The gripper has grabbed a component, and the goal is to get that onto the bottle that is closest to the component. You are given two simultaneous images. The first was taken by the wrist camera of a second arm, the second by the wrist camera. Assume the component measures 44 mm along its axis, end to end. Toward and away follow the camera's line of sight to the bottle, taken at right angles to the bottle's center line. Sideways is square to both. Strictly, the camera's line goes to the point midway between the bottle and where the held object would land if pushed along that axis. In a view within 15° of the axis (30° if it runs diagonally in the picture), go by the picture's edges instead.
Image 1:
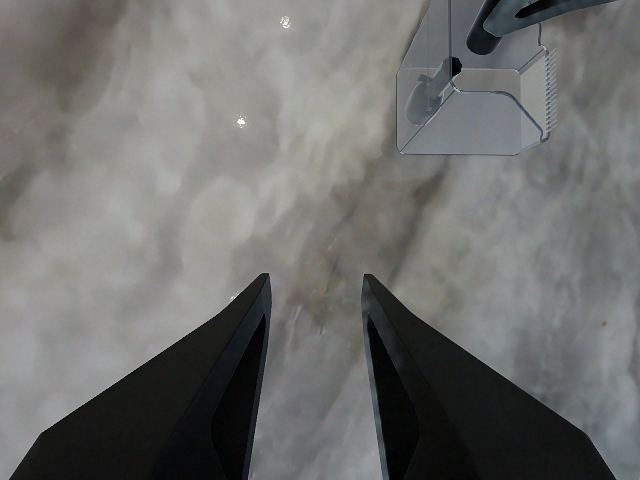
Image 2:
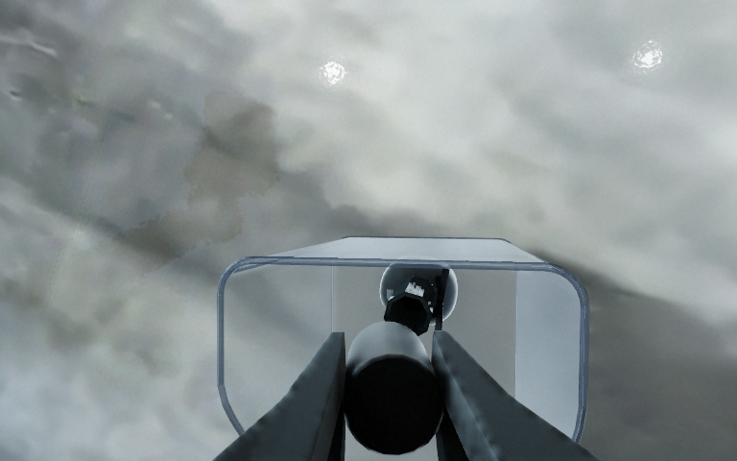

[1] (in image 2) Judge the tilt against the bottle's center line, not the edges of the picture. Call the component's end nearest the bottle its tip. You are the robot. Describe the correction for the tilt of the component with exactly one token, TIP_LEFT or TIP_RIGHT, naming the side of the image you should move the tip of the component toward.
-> TIP_RIGHT
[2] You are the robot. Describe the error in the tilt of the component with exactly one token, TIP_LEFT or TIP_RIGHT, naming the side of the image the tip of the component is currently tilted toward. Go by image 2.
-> TIP_LEFT
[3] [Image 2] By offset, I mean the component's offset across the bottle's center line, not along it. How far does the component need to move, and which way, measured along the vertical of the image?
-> 5.5 mm toward the top
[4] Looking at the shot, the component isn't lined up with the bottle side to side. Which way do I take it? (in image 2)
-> Right
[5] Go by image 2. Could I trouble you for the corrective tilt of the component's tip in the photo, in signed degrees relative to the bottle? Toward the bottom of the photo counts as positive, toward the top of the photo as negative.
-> -5°
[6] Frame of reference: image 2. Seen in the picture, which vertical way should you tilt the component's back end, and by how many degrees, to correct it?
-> Down, 5°
